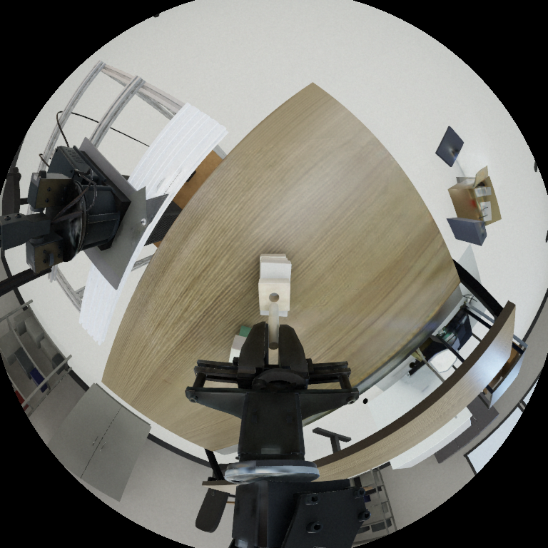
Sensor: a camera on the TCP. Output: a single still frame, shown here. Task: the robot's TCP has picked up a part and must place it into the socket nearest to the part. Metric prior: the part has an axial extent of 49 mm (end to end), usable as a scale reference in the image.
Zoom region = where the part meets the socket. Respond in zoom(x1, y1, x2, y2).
zoom(220, 250, 320, 350)
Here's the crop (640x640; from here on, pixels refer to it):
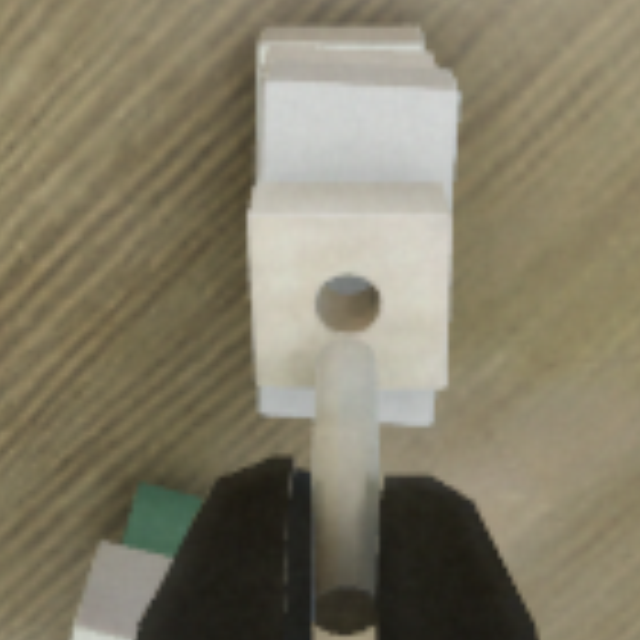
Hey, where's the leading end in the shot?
(346, 361)
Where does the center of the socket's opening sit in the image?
(347, 304)
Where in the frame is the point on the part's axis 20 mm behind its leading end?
(345, 450)
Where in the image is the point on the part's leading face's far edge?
(346, 384)
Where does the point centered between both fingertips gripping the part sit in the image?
(344, 539)
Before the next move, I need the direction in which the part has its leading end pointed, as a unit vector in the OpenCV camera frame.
[0.00, -0.46, 0.89]
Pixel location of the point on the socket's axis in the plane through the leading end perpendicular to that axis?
(347, 331)
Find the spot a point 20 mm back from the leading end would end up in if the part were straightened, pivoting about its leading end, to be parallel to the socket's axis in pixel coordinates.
(345, 430)
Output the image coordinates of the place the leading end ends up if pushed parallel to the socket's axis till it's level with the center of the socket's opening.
(346, 334)
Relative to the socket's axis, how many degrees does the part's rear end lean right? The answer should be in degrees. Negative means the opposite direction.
0
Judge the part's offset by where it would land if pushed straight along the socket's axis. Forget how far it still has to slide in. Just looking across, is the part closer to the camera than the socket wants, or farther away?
farther away
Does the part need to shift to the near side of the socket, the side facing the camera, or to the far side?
near
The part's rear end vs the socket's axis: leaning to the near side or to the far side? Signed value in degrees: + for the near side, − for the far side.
-10
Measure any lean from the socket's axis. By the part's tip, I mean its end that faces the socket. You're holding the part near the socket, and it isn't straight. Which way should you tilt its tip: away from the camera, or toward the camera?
away
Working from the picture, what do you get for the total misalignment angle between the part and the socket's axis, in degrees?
10
